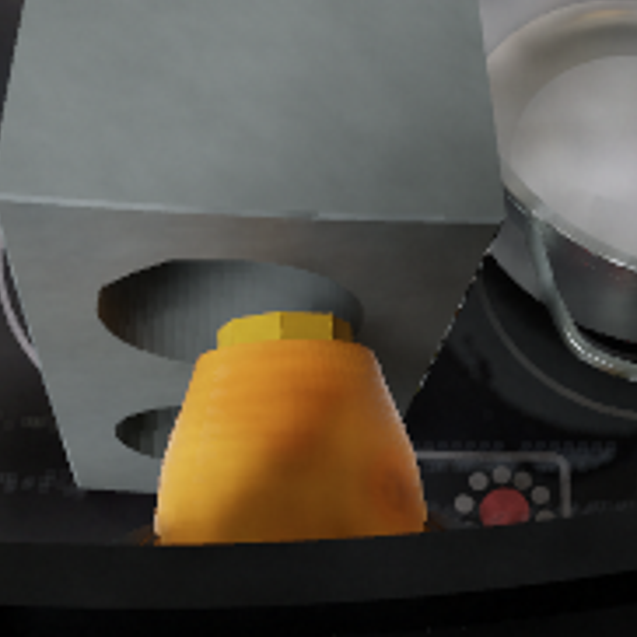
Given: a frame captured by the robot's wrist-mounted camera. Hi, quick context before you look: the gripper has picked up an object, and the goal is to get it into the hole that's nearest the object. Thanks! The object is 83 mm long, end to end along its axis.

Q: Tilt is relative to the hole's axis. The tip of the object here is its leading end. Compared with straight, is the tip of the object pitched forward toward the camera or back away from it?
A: The tip is pitched forward toward the camera.
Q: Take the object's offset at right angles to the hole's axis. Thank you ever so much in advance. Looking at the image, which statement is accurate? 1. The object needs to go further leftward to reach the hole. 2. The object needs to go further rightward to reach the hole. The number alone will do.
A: 1
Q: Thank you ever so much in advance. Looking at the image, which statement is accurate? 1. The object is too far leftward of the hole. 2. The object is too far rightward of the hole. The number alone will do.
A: 2
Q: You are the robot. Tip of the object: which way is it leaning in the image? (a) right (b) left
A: b
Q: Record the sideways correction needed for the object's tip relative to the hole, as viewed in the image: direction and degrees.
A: Right, 2°
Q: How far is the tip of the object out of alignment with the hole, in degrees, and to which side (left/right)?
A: 2 degrees, left
